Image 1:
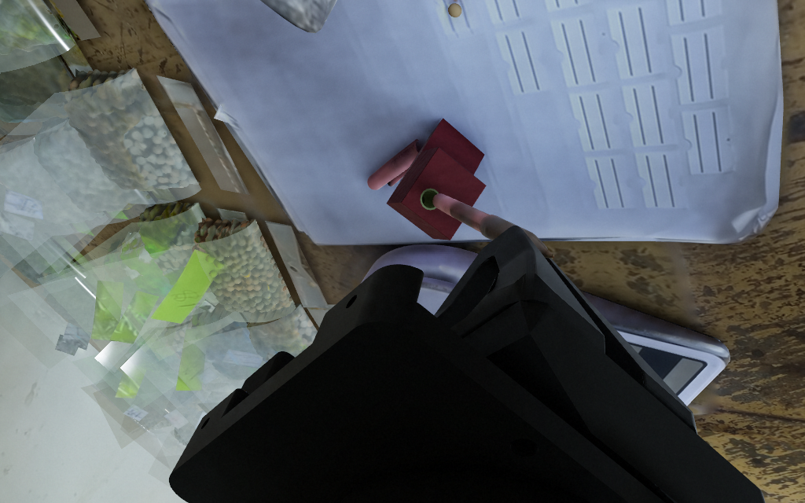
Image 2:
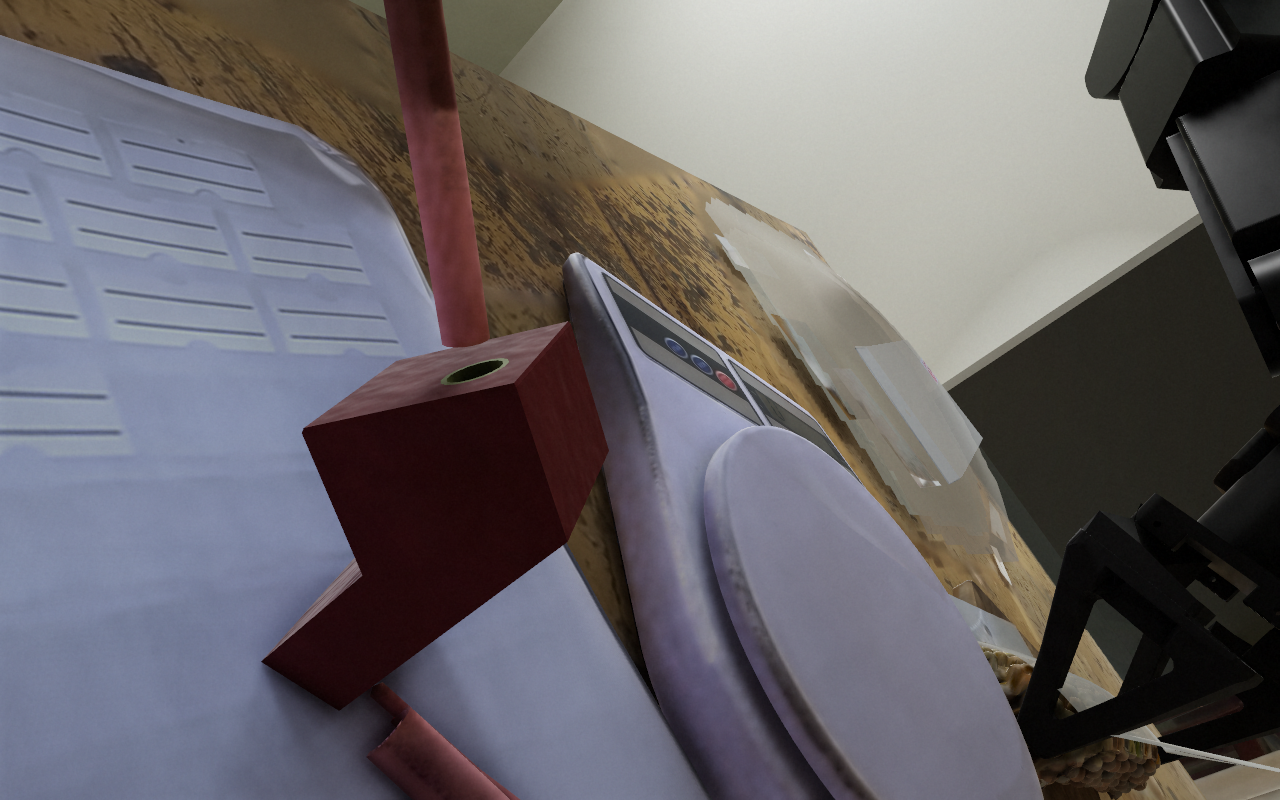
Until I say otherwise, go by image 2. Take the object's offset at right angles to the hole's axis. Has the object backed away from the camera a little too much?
Yes
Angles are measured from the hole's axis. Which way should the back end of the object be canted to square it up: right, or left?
It should be canted left.
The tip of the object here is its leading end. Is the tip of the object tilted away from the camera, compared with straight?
Yes
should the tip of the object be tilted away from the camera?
no
